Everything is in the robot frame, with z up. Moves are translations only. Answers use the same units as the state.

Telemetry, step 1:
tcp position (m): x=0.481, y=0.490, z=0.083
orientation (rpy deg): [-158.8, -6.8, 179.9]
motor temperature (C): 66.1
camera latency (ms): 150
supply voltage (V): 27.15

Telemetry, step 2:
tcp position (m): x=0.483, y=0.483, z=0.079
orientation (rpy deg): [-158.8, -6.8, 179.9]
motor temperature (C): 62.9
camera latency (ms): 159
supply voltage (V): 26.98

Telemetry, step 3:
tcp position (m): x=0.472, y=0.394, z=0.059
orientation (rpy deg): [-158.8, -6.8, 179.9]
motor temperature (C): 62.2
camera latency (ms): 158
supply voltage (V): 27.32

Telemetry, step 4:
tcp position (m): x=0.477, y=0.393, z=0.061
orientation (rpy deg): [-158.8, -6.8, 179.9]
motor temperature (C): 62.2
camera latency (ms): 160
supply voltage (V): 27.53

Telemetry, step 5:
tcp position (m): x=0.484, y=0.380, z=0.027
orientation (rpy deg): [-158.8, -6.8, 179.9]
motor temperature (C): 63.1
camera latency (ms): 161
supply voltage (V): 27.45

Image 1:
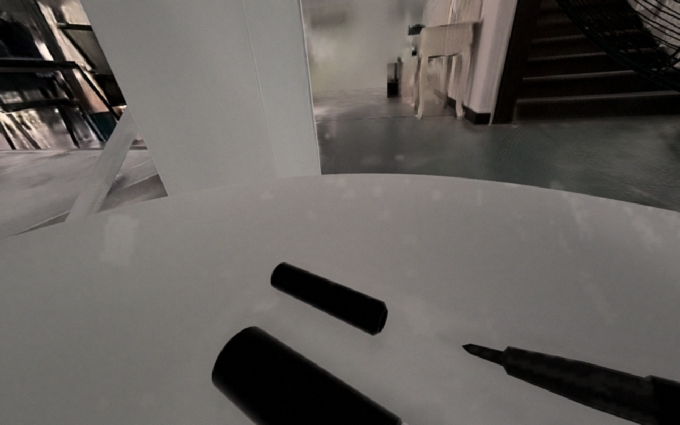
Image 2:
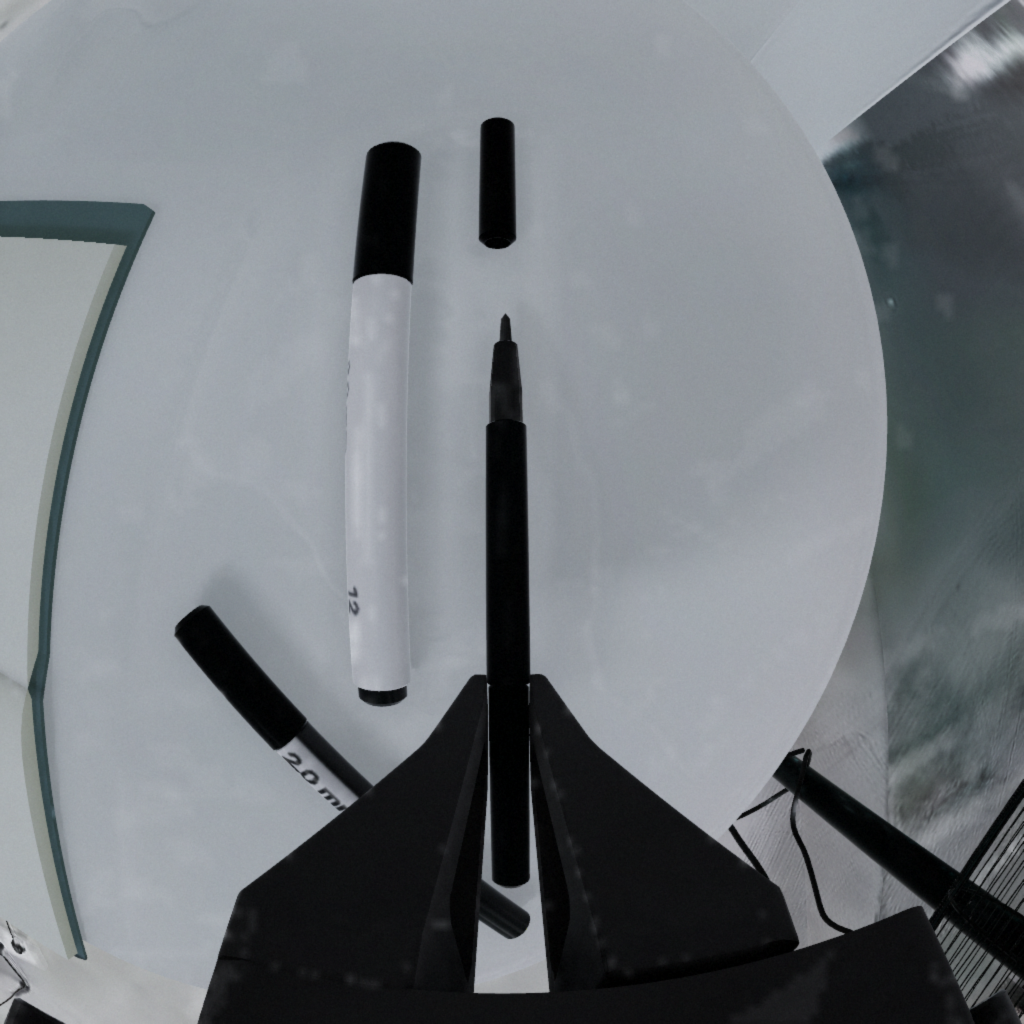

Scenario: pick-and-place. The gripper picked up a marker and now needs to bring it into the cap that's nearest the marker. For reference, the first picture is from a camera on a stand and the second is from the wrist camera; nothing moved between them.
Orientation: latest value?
[-158.8, -6.8, 179.9]
